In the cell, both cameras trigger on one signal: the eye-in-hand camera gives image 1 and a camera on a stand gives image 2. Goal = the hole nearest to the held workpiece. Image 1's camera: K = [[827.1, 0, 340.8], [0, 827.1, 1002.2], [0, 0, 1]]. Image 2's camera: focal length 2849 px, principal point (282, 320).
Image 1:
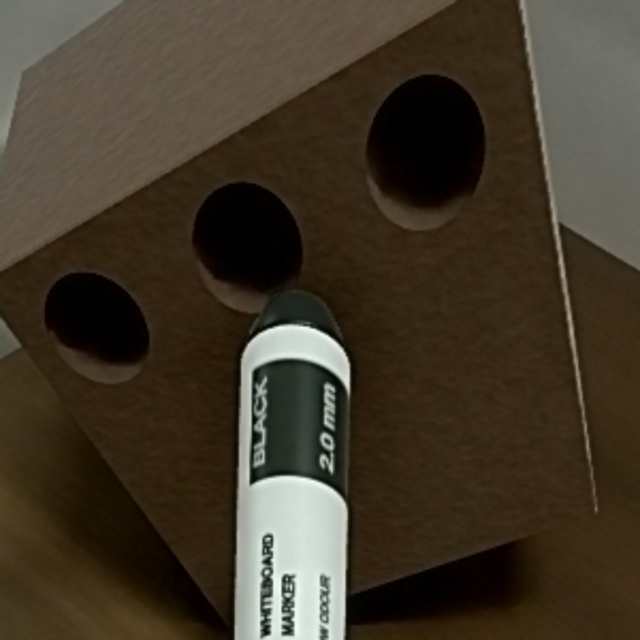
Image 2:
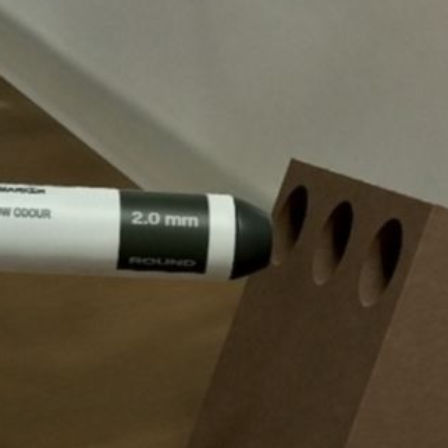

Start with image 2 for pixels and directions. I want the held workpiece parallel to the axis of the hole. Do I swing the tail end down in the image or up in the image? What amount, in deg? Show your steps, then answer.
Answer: Leading end at (269, 240)
50 mm back along its center line: (9, 227)
If it were straight, that would be at (29, 154)
The difference has a component of 76.3 px down in the image
At about 5.31 px/mm, that's 76.3 / 5.31 = 14.4 mm
Its tail end leans asin(14.4 / 50) = 17° that way, so its leading end points up in the image
So: up, 17°
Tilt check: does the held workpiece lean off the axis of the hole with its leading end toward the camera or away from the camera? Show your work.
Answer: If it were straight, the held workpiece would be seen about 72° from end-on
It's seen about 81° from end-on
Its tail end leans 81 - 72 = 9° away from the camera, so its leading end points toward the camera
So: toward
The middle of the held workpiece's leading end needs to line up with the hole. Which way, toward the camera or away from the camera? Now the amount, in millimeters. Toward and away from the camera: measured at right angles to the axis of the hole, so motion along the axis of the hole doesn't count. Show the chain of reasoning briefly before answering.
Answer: Image 2: leading end at (269, 240), hole at (332, 242)
Image 1: leading end at (297, 317), hole at (247, 251)
Let g be the gap along the axis, d the offset away from image 2's camera, and s the offset downward in image 2
s ≈ 3.7 mm
In image 2 it looks 11.5 mm out along the axis: 0.94 g + 0.33 d = 11.5
In image 1 it looks 8.0 mm across the axis (right is positive): -0.83 d + 0.56 s = 8.0
Solving: g = 14.7 mm, d = -7.1 mm
So: away, 7.1 mm
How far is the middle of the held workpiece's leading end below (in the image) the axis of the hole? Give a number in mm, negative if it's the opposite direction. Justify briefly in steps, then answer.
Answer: Leading end at (269, 240), hole at (332, 242)
Gap along the axis ≈ 14.8 mm
Pushed straight in, it lands at (337, 264)
Its miss has a component of 18.9 px down in the image
Scale that way ≈ 5.12 px/mm
Offset = 18.9 / 5.12 = 3.7 mm
So: +3.7
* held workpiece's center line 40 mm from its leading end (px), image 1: (291, 577)
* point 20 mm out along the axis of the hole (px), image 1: (242, 337)
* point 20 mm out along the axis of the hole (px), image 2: (240, 209)
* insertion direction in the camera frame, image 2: [0.89, 0.31, 0.32]
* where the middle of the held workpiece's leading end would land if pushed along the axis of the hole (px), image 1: (298, 255)
